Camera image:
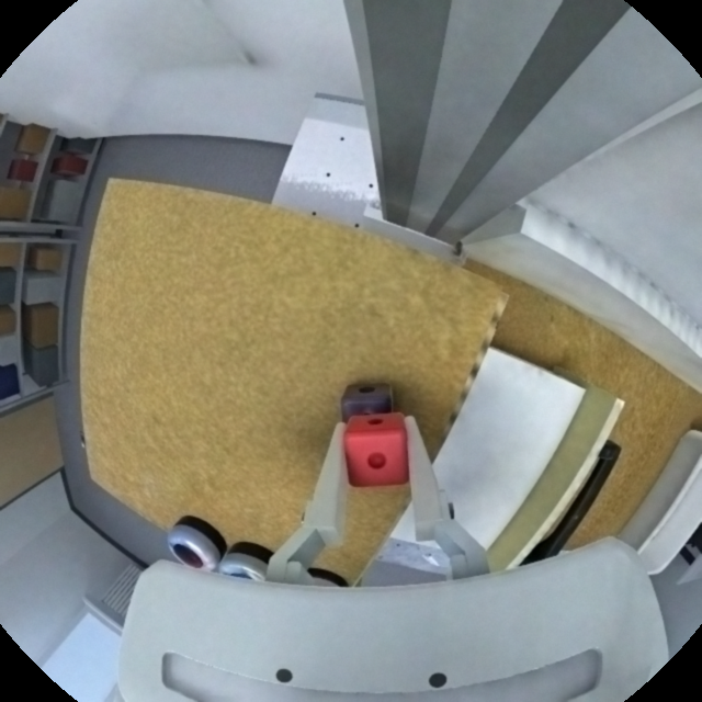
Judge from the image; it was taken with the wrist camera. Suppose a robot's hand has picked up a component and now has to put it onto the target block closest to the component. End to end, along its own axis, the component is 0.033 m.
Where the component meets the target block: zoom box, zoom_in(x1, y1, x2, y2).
zoom_in(320, 360, 470, 510)
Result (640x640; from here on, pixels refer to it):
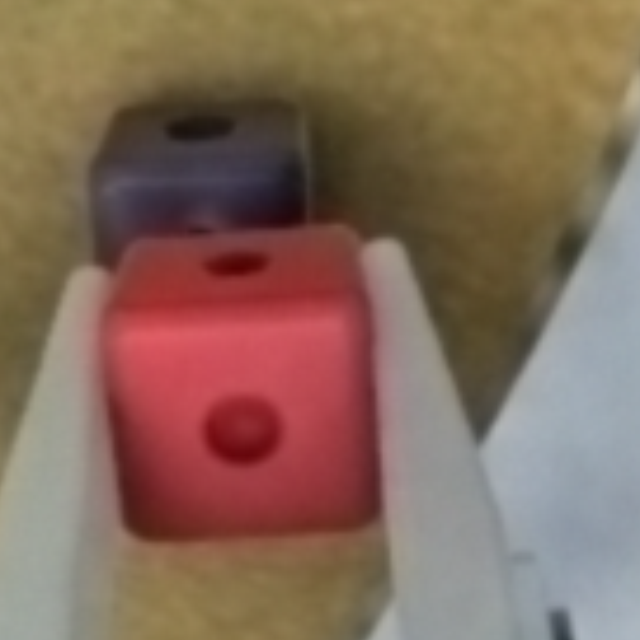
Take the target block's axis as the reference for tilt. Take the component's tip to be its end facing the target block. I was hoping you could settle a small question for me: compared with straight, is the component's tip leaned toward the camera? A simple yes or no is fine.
No
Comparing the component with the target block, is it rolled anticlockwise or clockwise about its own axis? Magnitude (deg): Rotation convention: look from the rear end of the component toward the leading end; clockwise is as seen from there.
Anticlockwise, 2°
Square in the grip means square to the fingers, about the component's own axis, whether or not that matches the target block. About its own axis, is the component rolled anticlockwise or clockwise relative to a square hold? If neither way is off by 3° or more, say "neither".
neither
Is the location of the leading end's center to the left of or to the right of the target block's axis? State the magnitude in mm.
Right, 9 mm
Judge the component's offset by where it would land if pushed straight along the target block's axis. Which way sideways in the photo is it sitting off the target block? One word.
right
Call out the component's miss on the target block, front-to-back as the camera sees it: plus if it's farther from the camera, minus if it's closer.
+3 mm
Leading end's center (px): (250, 335)
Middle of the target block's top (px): (199, 265)
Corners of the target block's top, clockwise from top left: (85, 171), (300, 163), (308, 353), (104, 358)
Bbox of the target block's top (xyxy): [85, 163, 308, 358]
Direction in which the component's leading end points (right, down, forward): [0.11, -0.08, 0.99]
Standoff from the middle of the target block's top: 16 mm
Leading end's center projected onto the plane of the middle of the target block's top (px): (254, 288)
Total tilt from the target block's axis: 7°
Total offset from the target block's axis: 9 mm
